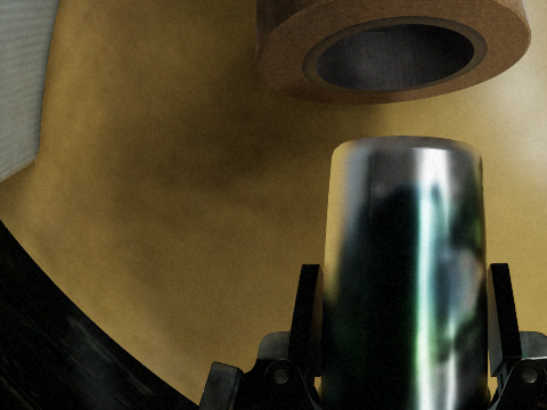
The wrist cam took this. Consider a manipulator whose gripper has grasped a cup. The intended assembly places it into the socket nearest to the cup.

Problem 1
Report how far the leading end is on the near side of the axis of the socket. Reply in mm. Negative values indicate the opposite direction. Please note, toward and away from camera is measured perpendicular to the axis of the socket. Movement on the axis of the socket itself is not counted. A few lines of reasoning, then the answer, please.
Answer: Leading end at [407, 146], socket at [395, 62]
Gap along the axis ≈ 31.8 mm
Pushed straight in, it lands at [397, 62]
Its miss has a component of 0.2 px to the far side
Scale that way ≈ 1.08 px/mm
Offset = 0.2 / 1.08 = 0.2 mm
Answer: -0.2
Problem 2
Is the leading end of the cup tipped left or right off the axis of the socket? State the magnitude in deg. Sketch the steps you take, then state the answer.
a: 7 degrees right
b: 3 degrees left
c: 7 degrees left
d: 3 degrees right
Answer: Leading end at [407, 146]
50 mm back along its center line: [405, 289]
If it were straight, that would be at [423, 289]
The difference has a component of 18.6 px left
At about 2.86 px/mm, that's 18.6 / 2.86 = 6.5 mm
Its back end leans asin(6.5 / 50) = 7° that way, so its leading end points right
Answer: a
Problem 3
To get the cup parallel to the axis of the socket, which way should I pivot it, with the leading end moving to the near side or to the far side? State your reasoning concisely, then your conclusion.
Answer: If it were straight, the cup would be seen about 79° from end-on
It's seen about 81° from end-on
Its back end leans 81 - 79 = 2° to the far side, so its leading end points to the near side
Answer: Far side
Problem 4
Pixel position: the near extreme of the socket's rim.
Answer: [390, 25]
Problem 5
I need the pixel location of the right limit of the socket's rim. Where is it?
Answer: [473, 55]
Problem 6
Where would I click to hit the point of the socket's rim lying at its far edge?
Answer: [398, 88]
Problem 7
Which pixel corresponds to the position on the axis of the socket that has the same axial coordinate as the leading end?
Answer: [405, 146]
